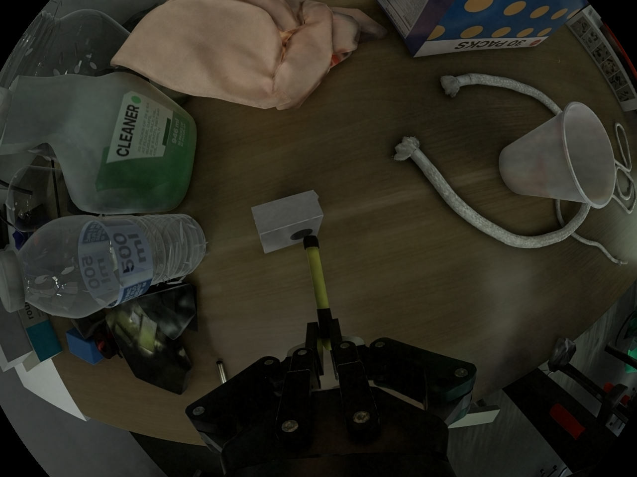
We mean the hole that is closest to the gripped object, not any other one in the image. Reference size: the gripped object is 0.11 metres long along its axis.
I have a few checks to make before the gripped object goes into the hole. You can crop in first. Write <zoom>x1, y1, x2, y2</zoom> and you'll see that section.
<zoom>270, 210, 370, 310</zoom>
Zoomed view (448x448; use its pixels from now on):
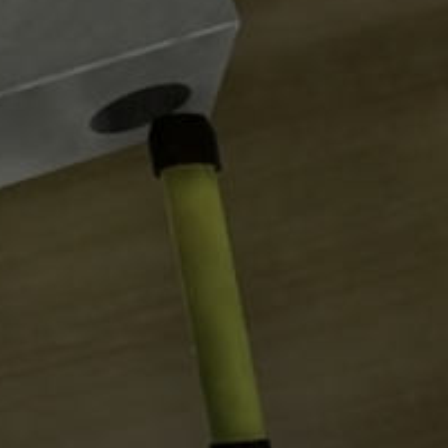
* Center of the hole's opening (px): (140, 109)
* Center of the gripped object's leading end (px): (179, 121)
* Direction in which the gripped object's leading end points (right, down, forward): [-0.10, -0.96, 0.27]
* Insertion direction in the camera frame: [-0.36, -0.89, 0.28]
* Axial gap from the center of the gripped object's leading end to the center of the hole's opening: 3.4 mm
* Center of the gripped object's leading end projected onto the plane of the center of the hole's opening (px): (172, 103)
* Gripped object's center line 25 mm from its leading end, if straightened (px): (233, 259)

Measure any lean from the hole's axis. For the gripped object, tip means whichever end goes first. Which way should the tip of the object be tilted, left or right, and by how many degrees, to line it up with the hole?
Left, 15 degrees

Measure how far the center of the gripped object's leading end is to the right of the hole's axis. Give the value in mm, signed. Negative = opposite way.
+5.3

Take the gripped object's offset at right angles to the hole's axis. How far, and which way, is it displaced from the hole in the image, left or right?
5.3 mm right

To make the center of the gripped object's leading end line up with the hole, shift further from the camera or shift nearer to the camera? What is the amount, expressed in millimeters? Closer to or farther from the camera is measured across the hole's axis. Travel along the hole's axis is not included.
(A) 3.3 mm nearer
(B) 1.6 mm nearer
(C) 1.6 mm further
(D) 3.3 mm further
A

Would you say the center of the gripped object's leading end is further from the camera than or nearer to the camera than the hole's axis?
Further
